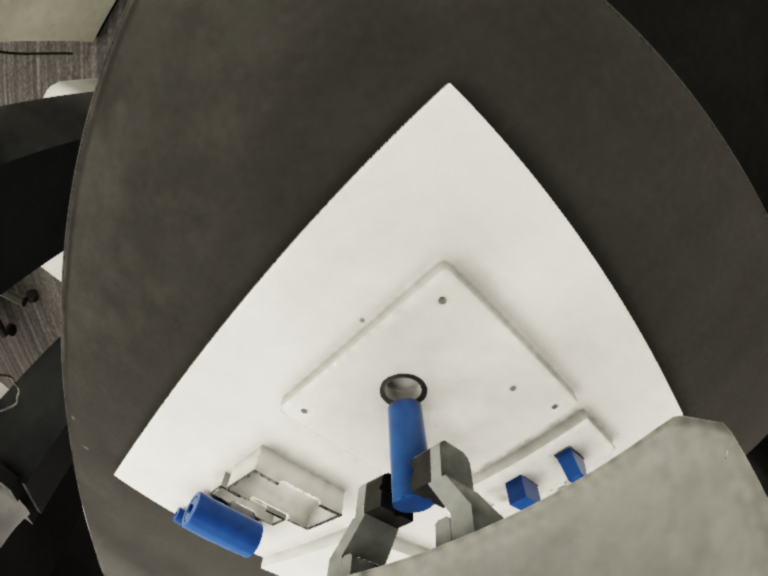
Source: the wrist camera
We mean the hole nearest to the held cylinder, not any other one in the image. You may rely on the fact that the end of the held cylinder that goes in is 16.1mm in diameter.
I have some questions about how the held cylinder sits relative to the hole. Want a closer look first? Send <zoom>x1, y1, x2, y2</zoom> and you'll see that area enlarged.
<zoom>280, 350, 490, 560</zoom>
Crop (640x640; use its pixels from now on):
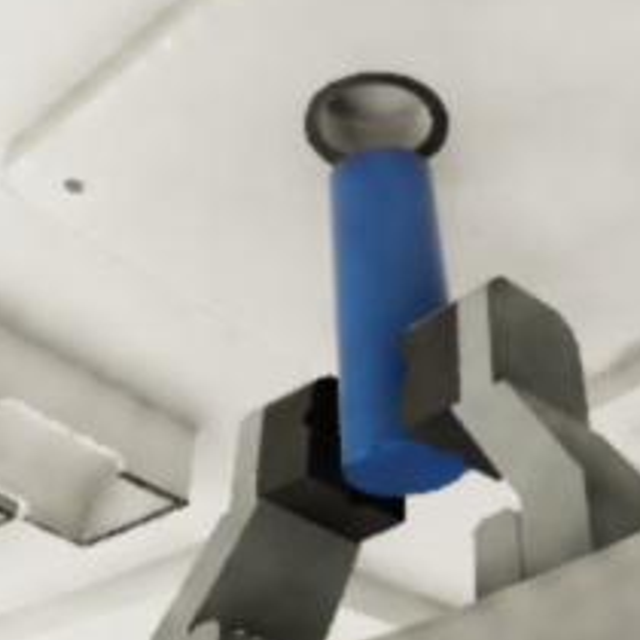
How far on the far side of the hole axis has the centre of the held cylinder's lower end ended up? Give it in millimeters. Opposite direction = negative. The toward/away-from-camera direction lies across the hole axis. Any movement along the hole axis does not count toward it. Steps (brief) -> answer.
Leading end at [380, 178], hole at [375, 125]
Gap along the axis ≈ 5.8 mm
Pushed straight in, it lands at [379, 152]
Its miss has a component of 26.4 px away from the camera
Scale that way ≈ 4.62 px/mm
Offset = 26.4 / 4.62 = 5.7 mm
Answer: +5.7
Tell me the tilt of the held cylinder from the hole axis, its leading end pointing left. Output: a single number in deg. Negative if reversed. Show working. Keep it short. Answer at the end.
Leading end at [380, 178]
30 mm back along its center line: [398, 343]
If it were straight, that would be at [383, 337]
The difference has a component of 14.8 px right
At about 7.53 px/mm, that's 14.8 / 7.53 = 2.0 mm
Its rear end leans asin(2.0 / 30) = 4° that way, so its leading end points left
Answer: +4
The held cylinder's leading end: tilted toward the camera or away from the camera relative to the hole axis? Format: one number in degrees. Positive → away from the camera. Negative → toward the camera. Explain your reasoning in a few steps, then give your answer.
If it were straight, the held cylinder would be seen about 46° from end-on
It's seen about 50° from end-on
Its rear end leans 50 - 46 = 4° away from the camera, so its leading end points toward the camera
Answer: -4
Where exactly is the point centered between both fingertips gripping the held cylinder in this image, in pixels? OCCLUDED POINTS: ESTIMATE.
[402, 361]
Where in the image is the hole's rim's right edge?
[432, 124]
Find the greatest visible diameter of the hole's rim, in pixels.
113 px
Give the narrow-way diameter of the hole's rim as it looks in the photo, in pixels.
80 px
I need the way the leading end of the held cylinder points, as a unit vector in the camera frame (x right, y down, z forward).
[-0.04, -0.52, 0.85]
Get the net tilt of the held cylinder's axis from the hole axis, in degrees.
5°
